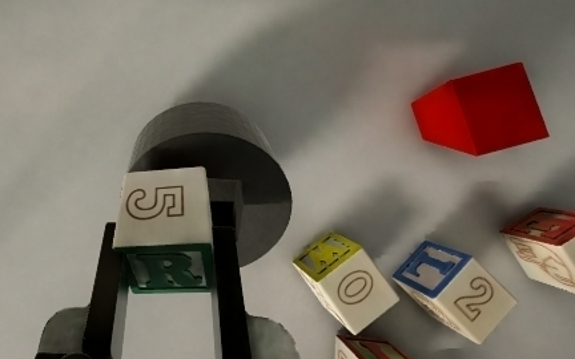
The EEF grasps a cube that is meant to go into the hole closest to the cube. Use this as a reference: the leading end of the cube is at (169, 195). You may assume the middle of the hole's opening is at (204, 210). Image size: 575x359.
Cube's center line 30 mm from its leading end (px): (167, 269)
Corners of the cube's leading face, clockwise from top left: (123, 171), (205, 165), (211, 216), (139, 220)
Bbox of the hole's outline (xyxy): [164, 175, 247, 242]
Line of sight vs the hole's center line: 38°
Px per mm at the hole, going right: 2.4
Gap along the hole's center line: 7 mm
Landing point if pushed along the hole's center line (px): (170, 185)
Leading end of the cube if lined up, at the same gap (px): (205, 221)
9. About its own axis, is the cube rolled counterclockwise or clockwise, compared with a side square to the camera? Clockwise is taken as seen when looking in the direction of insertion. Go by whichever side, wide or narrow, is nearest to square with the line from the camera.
Counterclockwise
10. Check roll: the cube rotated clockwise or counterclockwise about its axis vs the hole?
Counterclockwise
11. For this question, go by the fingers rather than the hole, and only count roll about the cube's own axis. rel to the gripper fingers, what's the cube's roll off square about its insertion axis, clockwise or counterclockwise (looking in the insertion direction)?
counterclockwise
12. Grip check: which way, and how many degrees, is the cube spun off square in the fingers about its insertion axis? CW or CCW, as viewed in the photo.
CCW 8°
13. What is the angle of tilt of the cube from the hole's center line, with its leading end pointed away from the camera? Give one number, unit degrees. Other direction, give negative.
-15
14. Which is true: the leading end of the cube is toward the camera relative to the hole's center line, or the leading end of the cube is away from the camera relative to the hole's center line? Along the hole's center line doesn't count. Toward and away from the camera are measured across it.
Toward
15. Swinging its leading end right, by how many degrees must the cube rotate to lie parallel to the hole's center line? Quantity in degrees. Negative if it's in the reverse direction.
-1
